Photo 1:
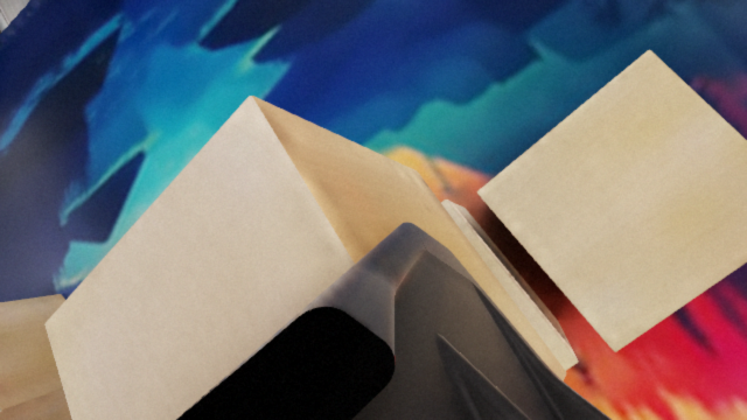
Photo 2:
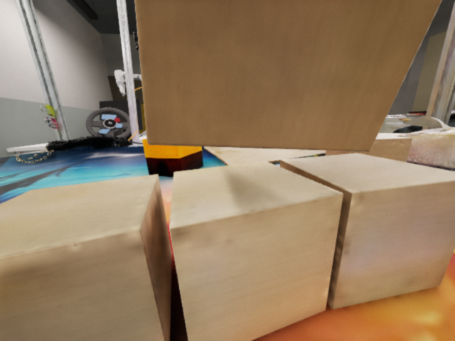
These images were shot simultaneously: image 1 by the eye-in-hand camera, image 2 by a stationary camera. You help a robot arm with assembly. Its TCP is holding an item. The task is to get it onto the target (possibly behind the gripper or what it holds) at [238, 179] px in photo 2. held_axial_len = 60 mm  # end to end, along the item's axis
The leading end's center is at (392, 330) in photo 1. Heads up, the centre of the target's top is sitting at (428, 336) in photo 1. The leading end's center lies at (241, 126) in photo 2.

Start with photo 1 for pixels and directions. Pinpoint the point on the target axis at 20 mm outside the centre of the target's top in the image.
(414, 354)
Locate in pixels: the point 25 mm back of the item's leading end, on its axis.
(338, 346)
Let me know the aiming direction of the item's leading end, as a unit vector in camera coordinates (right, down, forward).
[0.47, 0.10, 0.87]
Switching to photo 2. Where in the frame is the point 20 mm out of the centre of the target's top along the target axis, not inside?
(236, 136)
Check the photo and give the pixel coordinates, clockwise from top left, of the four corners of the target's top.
(173, 171), (265, 160), (345, 193), (167, 228)
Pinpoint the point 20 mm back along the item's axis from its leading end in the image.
(250, 65)
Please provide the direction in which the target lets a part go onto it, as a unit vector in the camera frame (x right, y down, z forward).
[0.05, 0.96, 0.28]
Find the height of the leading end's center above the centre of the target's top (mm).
24
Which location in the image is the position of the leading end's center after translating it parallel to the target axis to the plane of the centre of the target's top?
(243, 185)
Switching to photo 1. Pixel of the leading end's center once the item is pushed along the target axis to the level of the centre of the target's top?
(412, 313)
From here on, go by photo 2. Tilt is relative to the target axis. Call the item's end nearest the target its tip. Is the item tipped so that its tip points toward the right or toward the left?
Its tip points toward the left.
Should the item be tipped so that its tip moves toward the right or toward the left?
Its tip should move toward the right.
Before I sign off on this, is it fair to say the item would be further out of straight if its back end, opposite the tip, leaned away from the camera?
No
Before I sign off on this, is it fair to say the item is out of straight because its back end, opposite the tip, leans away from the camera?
No
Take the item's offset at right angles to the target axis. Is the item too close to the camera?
Yes.
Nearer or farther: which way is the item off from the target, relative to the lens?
Nearer
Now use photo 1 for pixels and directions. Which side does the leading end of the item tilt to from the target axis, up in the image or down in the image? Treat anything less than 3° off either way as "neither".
down
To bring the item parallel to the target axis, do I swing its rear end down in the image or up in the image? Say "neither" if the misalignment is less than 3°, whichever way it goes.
down
